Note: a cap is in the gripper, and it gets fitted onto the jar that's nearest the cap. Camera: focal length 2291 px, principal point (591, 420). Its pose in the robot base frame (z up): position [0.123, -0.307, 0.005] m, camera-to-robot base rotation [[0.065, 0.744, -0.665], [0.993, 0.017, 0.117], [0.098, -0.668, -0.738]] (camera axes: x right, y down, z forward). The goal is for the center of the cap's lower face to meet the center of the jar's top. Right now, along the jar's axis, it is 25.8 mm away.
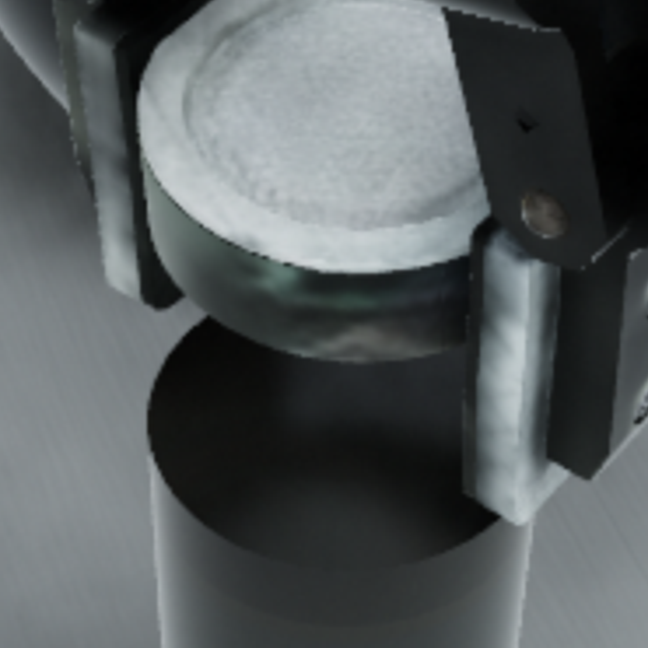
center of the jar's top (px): (347, 414)
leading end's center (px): (364, 198)
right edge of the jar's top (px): (546, 420)
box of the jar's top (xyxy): [146, 275, 543, 569]
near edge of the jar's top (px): (342, 571)
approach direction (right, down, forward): [-0.10, 0.67, 0.74]
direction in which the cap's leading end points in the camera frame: [-0.06, 0.62, 0.78]
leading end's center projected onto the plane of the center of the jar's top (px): (358, 383)
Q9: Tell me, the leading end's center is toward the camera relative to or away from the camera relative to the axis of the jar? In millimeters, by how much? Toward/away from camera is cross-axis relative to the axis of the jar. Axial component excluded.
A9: away, 4.3 mm
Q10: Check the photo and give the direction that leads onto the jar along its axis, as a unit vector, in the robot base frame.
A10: [0.00, 0.00, -1.00]
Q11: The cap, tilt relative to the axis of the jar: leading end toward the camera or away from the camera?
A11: away
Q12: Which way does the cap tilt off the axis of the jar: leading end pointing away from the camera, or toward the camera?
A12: away
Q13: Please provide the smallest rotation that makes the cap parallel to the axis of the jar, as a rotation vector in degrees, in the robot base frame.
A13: [-2, -3, 0]
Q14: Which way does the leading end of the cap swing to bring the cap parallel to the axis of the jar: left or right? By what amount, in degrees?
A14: left, 2.1°
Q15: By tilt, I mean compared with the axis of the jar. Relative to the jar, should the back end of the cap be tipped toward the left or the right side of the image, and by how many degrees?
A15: Toward the right side, 2.1 degrees
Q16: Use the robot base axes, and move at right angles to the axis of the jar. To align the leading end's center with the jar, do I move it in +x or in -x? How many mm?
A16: +x, 4.3 mm
